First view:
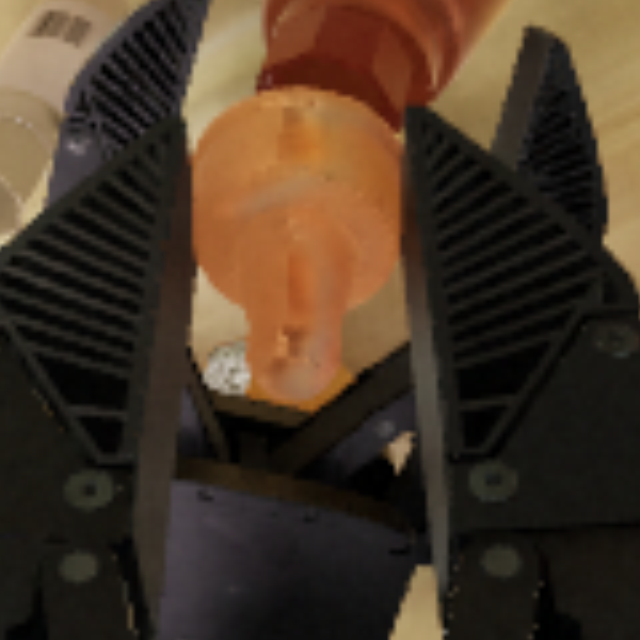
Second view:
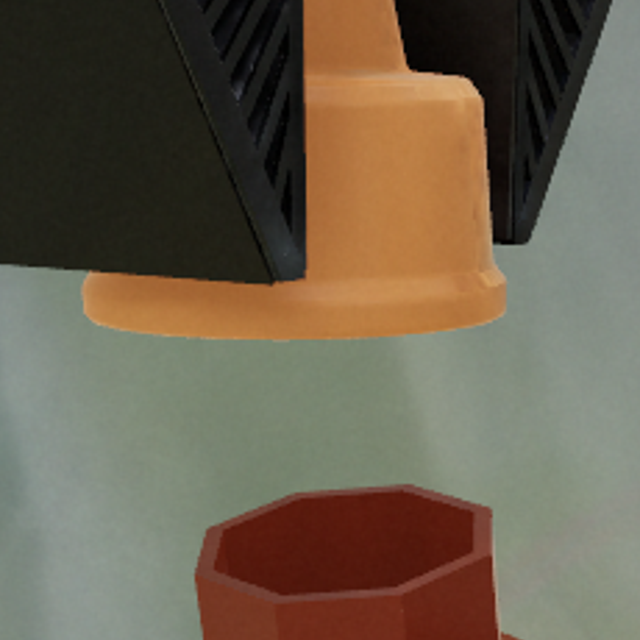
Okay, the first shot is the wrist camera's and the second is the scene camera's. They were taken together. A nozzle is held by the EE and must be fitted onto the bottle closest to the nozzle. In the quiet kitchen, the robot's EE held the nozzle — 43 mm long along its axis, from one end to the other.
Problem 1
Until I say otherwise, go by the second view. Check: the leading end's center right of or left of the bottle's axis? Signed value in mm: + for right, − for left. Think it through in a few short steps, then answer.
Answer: Leading end at [296, 315], bottle at [345, 540]
Gap along the axis ≈ 18.3 mm
Pushed straight on, it lands at [320, 536]
Its miss has a component of 24.1 px left
Scale that way ≈ 12.52 px/mm
Offset = 24.1 / 12.52 = 1.9 mm
=> -1.9

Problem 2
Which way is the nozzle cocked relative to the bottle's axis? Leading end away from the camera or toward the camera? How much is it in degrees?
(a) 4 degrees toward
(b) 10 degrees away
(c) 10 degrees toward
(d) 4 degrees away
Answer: c

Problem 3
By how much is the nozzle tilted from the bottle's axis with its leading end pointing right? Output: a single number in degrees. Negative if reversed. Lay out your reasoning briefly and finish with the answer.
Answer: Leading end at [296, 315]
10 mm back along its center line: [294, 181]
If it were straight, that would be at [281, 185]
The difference has a component of 12.7 px right
At about 13.31 px/mm, that's 12.7 / 13.31 = 1.0 mm
Its back end leans asin(1.0 / 10) = 6° that way, so its leading end points left
=> -6
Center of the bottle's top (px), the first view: [323, 116]
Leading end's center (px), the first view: [298, 175]
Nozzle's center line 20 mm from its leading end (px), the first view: [297, 265]
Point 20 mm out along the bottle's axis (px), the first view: [296, 195]
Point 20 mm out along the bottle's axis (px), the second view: [319, 295]
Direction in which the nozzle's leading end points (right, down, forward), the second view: [0.00, 0.96, 0.29]
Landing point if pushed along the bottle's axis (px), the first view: [323, 104]
